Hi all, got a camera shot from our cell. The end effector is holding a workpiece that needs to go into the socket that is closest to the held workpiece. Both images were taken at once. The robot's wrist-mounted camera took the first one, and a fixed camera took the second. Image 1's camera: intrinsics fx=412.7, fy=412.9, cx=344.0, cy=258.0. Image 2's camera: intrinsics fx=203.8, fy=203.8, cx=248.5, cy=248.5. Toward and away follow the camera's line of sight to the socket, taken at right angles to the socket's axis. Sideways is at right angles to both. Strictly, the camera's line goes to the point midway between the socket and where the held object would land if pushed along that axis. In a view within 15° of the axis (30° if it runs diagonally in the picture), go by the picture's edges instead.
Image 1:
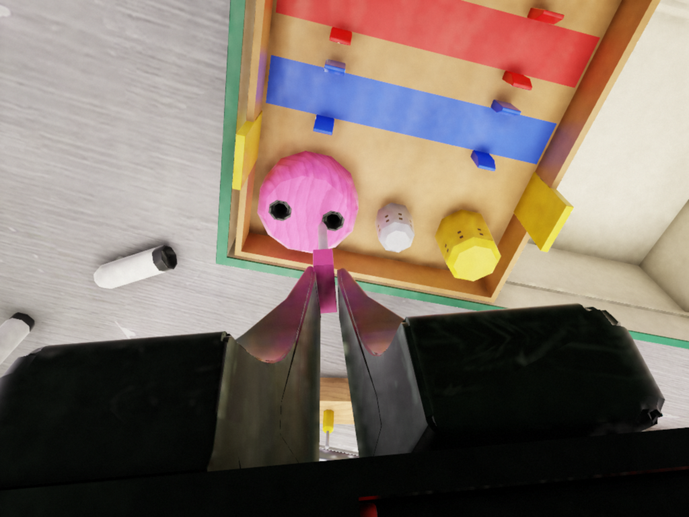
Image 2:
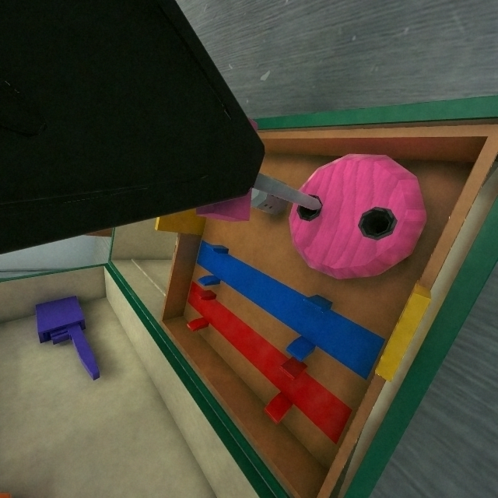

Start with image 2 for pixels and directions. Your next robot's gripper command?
Tilt the workpiece's rear end 4° to the near side, pivoting on its leading end. Move the workpiece 2.0 mm toward the bottom of the picture and 4.5 mm to the far side. Then guide it straight in.

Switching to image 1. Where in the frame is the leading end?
(322, 223)

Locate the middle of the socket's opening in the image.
(333, 221)

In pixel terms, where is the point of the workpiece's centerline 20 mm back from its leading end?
(323, 247)

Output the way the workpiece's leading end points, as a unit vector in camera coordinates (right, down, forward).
[-0.07, -0.56, 0.82]

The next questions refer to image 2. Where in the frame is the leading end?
(319, 206)

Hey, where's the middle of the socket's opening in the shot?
(309, 207)

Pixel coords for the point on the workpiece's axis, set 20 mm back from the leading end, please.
(287, 193)

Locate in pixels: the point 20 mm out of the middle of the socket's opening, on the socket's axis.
(281, 196)

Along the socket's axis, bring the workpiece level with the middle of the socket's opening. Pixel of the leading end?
(321, 207)

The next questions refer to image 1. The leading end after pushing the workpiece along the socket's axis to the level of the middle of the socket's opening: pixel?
(322, 221)
